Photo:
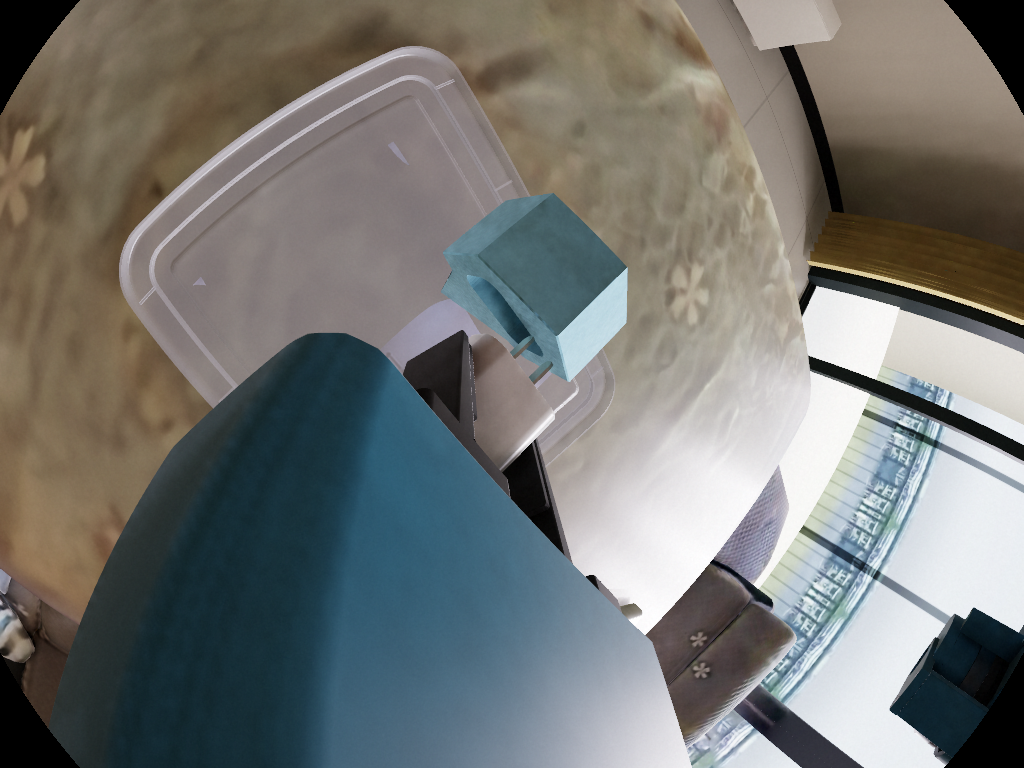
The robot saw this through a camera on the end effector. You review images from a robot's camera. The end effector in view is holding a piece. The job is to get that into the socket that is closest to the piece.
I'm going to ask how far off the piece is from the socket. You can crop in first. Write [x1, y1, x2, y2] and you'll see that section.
[390, 230, 660, 500]
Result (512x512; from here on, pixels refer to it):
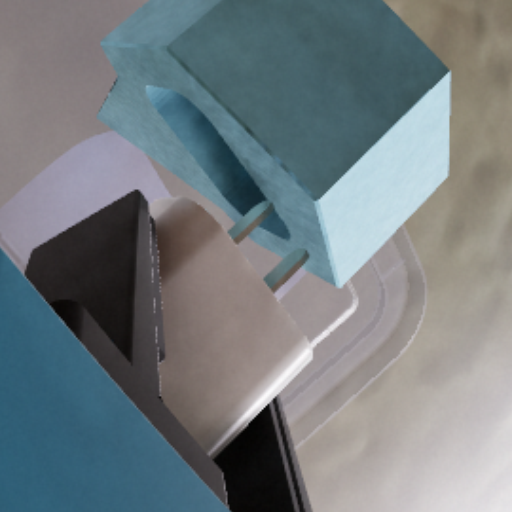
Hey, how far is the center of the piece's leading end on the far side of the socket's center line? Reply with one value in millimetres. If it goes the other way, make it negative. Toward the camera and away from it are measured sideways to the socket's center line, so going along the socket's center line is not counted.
-12
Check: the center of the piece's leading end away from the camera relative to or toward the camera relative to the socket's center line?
Toward
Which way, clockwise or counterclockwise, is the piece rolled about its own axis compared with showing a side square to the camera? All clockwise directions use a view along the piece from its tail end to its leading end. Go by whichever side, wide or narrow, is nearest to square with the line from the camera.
Clockwise
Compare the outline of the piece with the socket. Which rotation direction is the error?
Counterclockwise
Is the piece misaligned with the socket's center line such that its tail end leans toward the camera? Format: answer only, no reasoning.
Yes
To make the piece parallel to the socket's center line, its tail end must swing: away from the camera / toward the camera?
Away
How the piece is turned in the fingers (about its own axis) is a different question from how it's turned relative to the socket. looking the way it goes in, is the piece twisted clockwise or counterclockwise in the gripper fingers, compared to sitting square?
counterclockwise
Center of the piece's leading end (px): (288, 226)
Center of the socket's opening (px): (217, 163)
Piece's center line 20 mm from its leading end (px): (219, 292)
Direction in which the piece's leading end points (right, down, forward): [0.70, -0.67, 0.26]
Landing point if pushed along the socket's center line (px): (292, 222)
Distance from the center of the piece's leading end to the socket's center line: 23 mm
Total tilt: 8°
